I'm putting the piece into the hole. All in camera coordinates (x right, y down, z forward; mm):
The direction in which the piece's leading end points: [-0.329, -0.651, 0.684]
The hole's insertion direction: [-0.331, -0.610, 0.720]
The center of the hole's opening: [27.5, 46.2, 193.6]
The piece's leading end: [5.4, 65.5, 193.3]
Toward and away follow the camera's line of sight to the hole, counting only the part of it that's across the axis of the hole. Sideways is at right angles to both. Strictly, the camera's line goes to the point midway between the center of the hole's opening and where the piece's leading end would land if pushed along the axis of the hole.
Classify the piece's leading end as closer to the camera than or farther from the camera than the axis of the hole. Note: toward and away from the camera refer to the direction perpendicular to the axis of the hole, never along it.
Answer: Farther
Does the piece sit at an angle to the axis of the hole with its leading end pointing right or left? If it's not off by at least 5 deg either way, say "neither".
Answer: neither
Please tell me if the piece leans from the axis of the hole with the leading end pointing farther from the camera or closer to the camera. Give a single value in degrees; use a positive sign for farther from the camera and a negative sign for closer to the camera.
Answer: -3
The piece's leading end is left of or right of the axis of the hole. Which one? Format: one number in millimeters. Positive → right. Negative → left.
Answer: -28.3
